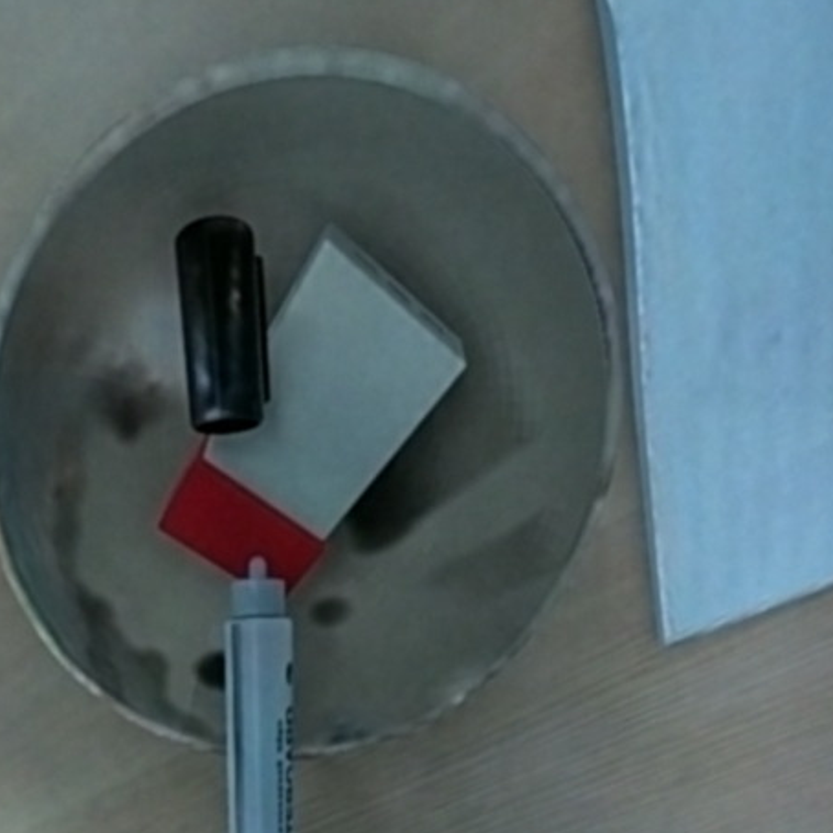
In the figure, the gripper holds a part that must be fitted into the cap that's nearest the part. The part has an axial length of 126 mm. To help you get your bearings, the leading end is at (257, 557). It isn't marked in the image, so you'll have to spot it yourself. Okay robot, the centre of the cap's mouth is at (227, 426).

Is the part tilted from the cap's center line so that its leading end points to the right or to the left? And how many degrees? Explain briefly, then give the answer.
Leading end at (257, 557)
50 mm back along its center line: (260, 783)
If it were straight, that would be at (271, 777)
The difference has a component of 11.4 px to the left
At about 4.2 px/mm, that's 11.4 / 4.2 = 2.7 mm
Its back end leans asin(2.7 / 50) = 3° that way, so its leading end points to the right
=> Right, 3 degrees

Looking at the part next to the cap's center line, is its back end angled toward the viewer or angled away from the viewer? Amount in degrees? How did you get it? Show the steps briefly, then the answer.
Leading end at (257, 557)
50 mm back along its center line: (260, 783)
If it were straight, that would be at (271, 777)
The difference has a component of 7.3 px toward the viewer
At about 1.27 px/mm, that's 7.3 / 1.27 = 5.7 mm
Its back end leans asin(5.7 / 50) = 7° that way, so its leading end points away from the viewer
=> Toward, 7 degrees

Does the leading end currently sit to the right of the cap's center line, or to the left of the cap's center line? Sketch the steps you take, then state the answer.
Leading end at (257, 557), cap at (227, 426)
Gap along the axis ≈ 24.8 mm
Pushed straight in, it lands at (249, 426)
Its miss has a component of 21.4 px to the right
Scale that way ≈ 4.96 px/mm
Offset = 21.4 / 4.96 = 4.3 mm
=> Right
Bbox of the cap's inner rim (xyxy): [196, 418, 259, 434]
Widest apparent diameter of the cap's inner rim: 63 px
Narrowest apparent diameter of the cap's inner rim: 15 px
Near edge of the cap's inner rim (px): (226, 419)
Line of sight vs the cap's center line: 78 degrees
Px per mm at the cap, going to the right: 5.0
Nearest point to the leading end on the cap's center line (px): (237, 558)
